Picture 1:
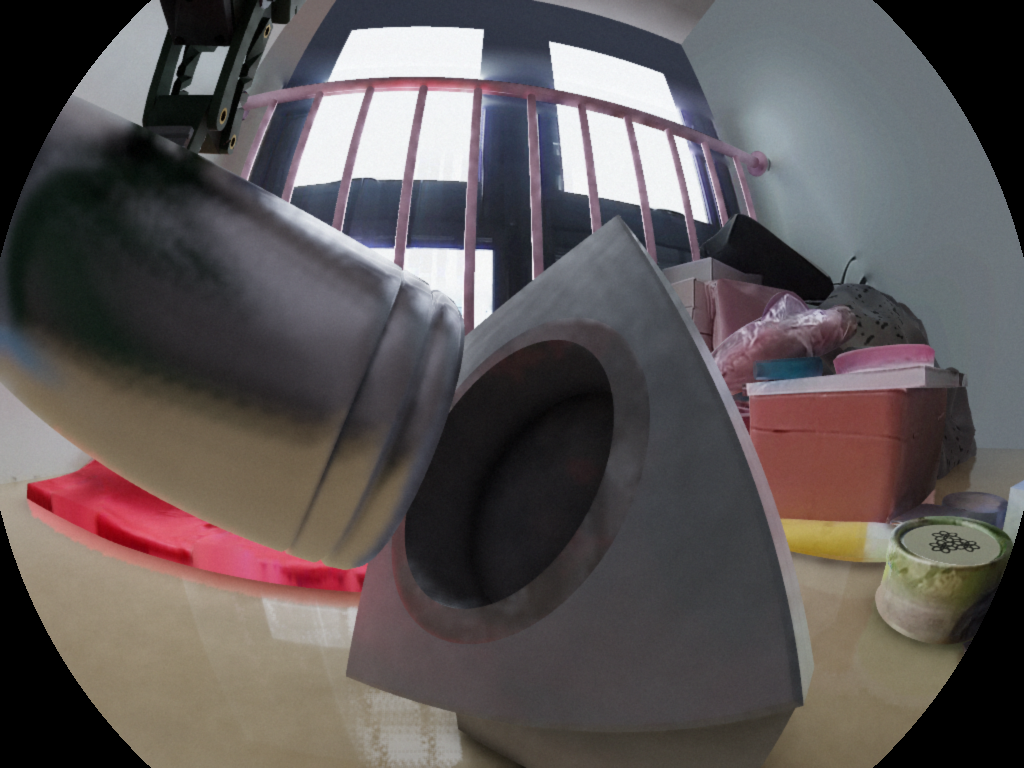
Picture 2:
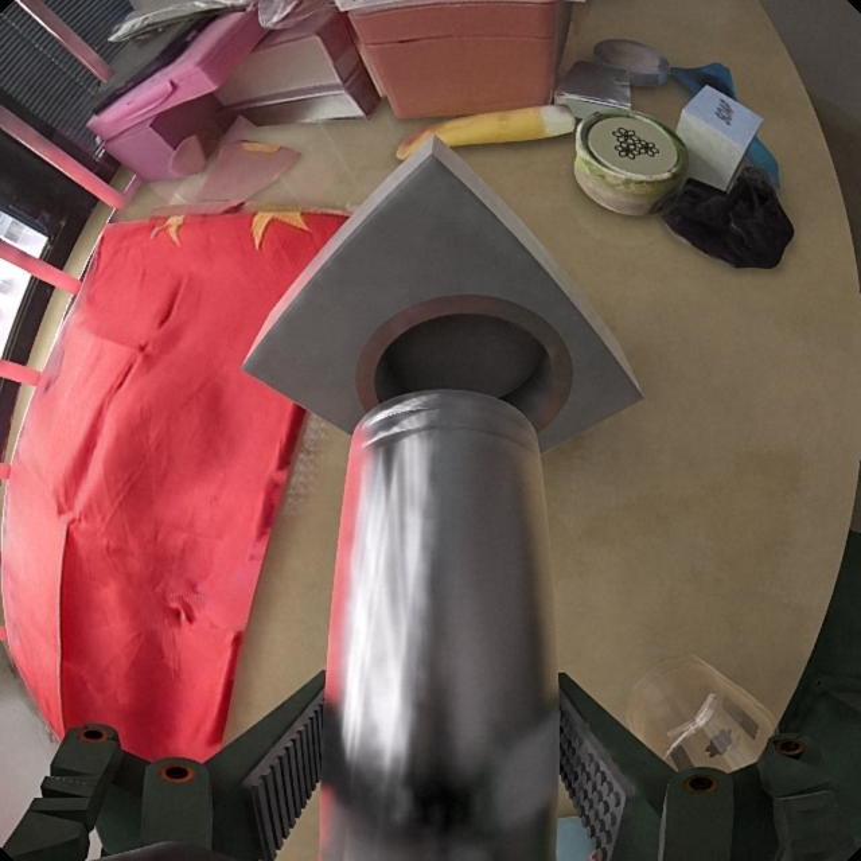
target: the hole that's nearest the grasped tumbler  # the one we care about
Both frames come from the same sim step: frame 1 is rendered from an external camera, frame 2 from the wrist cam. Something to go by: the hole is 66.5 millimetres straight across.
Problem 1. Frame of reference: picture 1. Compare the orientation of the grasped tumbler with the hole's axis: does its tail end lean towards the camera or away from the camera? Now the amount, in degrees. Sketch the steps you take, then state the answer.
If it were straight, the grasped tumbler would be seen about 74° from end-on
It's seen about 75° from end-on
Its tail end leans 75 - 74 = 1° away from the camera, so its leading end points towards the camera
Answer: 1° away
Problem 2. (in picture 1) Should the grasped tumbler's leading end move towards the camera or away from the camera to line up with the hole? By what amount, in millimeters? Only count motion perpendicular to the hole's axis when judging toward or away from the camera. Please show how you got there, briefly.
Picture 1: leading end at (390, 431), hole at (485, 460)
Picture 2: leading end at (444, 442), hole at (465, 389)
Let g be the gap along the axis, d the offset away from picture 1's camera, and s the offset downward in picture 1
s ≈ 5.1 mm
In picture 1 it looks 21.3 mm out along the axis: 0.85 g + 0.52 d - 0.02 s = 21.3
In picture 2 it looks -7.8 mm across the axis (right is positive): -1.0 d + 0.03 s = -7.8
Solving: g = 20.3 mm, d = 8.0 mm
Answer: 8.0 mm towards
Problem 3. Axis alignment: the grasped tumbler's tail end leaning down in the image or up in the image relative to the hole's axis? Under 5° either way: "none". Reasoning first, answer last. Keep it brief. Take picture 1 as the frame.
Leading end at (390, 431)
50 mm back along its center line: (188, 330)
If it were straight, that would be at (202, 302)
The difference has a component of 31.1 px down in the image
At about 4.91 px/mm, that's 31.1 / 4.91 = 6.3 mm
Its tail end leans asin(6.3 / 50) = 7° that way, so its leading end points up in the image
Answer: down
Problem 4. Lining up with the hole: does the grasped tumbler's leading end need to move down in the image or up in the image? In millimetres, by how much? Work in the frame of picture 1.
5.1 mm up
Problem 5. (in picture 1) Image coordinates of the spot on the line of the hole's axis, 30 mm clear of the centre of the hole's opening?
(371, 390)
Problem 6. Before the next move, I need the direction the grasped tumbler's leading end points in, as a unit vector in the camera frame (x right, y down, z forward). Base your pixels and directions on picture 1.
[0.76, 0.42, 0.49]
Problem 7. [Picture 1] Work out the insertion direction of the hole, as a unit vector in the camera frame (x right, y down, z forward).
[0.70, 0.53, 0.47]
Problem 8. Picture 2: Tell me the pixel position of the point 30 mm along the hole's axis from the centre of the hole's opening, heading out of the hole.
(467, 454)
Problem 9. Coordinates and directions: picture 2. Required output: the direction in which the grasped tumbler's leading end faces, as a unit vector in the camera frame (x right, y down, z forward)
[0.02, -0.84, 0.55]
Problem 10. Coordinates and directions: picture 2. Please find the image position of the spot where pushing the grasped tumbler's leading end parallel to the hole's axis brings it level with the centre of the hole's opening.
(444, 400)
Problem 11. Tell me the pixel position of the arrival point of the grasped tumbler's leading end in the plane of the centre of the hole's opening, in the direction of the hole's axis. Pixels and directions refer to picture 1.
(460, 471)
